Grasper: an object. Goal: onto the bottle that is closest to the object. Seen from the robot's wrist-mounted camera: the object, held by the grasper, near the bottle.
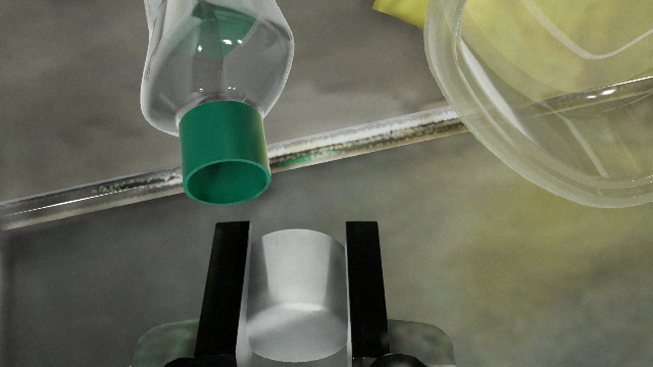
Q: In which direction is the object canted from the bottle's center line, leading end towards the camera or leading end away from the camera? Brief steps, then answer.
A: If it were straight, the object would be seen about 65° from end-on
It's seen about 54° from end-on
Its tail end leans 65 - 54 = 11° towards the camera, so its leading end points away from the camera
So: away

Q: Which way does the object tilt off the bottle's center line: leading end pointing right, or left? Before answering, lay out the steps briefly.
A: Leading end at (295, 260)
10 mm back along its center line: (296, 299)
If it were straight, that would be at (302, 303)
The difference has a component of 6.1 px left
At about 4.77 px/mm, that's 6.1 / 4.77 = 1.3 mm
Its tail end leans asin(1.3 / 10) = 7° that way, so its leading end points right
So: right

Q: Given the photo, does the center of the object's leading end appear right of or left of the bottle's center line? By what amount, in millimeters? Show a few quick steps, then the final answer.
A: Leading end at (295, 260), bottle at (227, 183)
Gap along the axis ≈ 21.7 mm
Pushed straight on, it lands at (282, 176)
Its miss has a component of 55.4 px right
Scale that way ≈ 4.35 px/mm
Offset = 55.4 / 4.35 = 12.7 mm
So: 12.7 mm right
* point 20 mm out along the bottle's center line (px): (236, 261)
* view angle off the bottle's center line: 58°
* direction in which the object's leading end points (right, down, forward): [-0.03, -0.75, 0.66]
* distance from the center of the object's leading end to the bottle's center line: 12.7 mm
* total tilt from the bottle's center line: 13°
